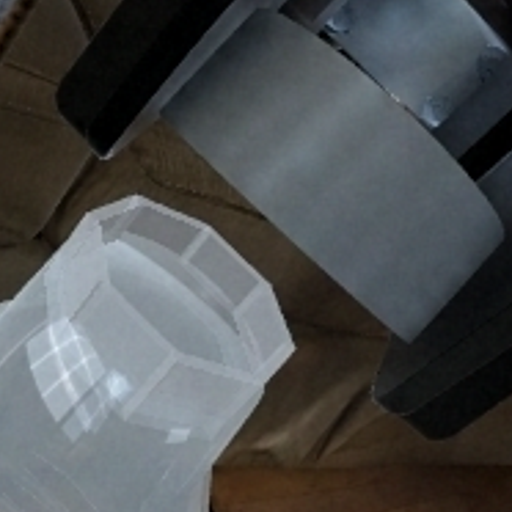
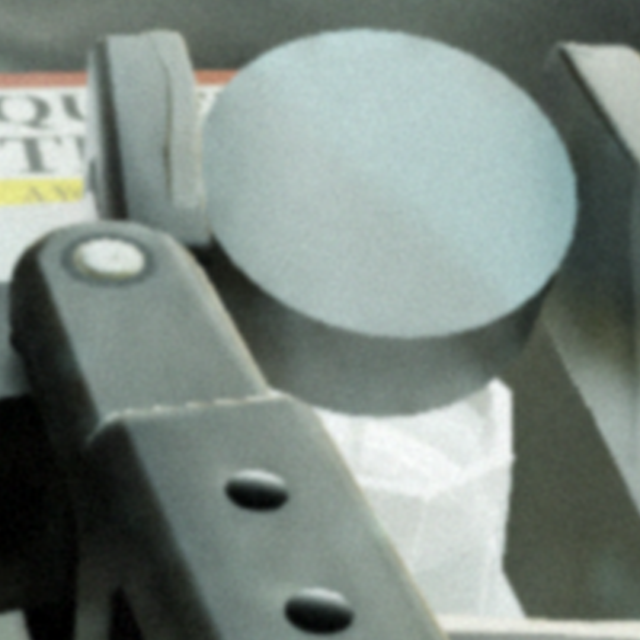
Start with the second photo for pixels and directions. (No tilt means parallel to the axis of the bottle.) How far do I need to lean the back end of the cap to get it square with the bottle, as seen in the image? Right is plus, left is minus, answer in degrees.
-3°
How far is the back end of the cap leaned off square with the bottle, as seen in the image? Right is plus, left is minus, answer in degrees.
3°
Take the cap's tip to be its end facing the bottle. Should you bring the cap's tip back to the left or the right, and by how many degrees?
The right, 3°
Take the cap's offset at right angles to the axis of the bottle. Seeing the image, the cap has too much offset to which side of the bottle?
The left
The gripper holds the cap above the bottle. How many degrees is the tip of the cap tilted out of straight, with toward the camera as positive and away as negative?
-21°
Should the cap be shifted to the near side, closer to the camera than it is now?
Yes
